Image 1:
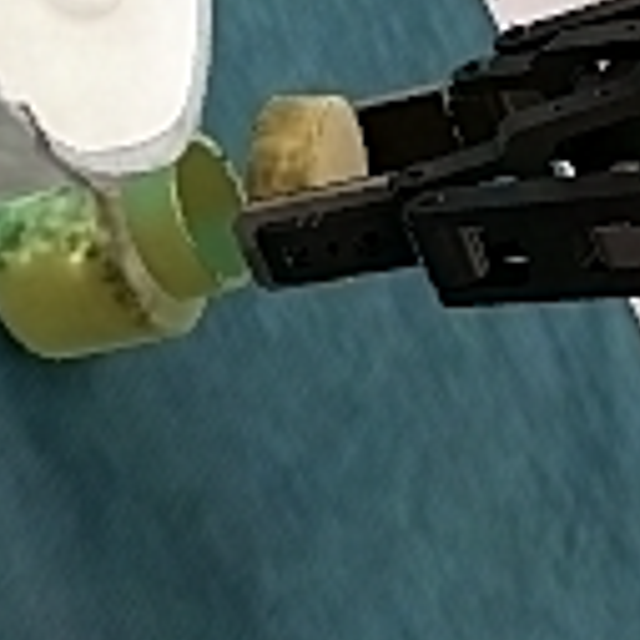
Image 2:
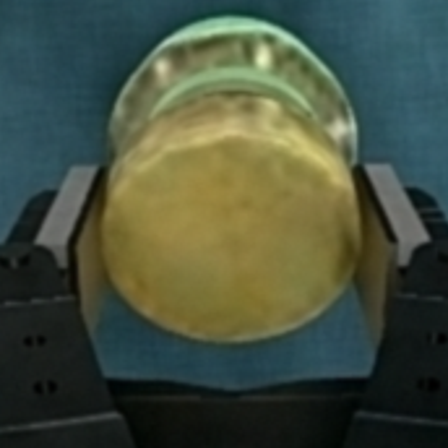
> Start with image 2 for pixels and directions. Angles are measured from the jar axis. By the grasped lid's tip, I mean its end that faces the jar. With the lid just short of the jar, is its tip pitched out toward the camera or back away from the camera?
Out toward the camera

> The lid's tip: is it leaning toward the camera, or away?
toward
